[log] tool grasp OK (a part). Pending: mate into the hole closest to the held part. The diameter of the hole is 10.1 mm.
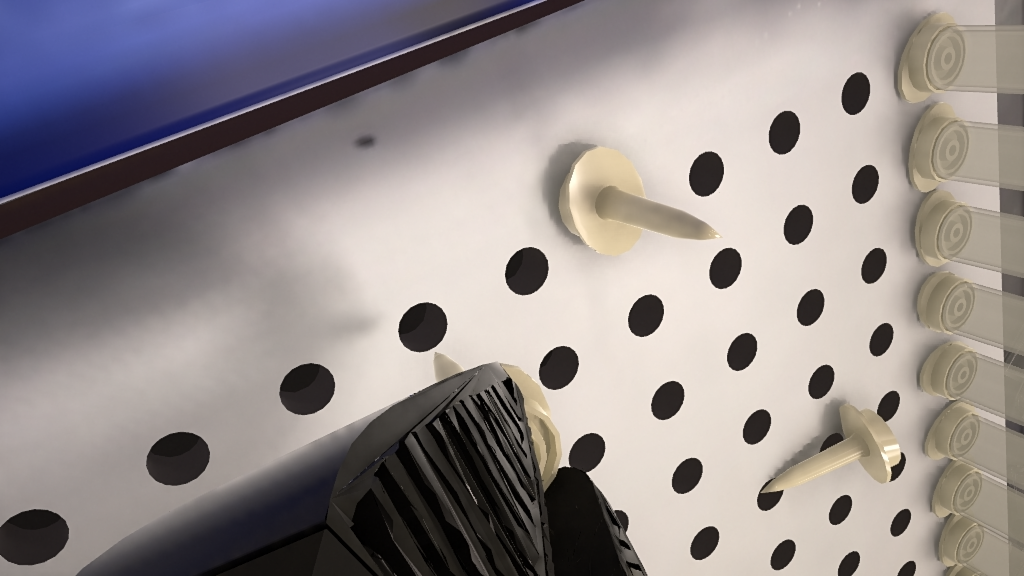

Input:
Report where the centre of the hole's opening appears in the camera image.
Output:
(423, 327)
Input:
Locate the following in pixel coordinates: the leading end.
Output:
(434, 351)
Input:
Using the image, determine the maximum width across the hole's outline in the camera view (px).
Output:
53 px
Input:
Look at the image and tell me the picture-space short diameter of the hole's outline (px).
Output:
45 px
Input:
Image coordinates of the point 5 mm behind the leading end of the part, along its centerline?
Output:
(441, 363)
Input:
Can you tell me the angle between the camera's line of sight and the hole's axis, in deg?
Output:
29°
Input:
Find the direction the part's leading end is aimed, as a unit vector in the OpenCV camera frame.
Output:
[-0.32, -0.31, 0.90]
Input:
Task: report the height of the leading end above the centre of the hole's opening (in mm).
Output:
15 mm
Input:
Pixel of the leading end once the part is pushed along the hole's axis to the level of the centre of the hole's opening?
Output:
(405, 326)
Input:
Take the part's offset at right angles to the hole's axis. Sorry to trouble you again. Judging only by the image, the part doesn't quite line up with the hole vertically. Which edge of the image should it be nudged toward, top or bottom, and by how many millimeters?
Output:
Bottom, 1 mm
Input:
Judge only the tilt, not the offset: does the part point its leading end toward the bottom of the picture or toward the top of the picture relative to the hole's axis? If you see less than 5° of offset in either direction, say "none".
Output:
none
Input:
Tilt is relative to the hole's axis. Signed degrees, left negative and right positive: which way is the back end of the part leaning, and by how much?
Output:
-9°
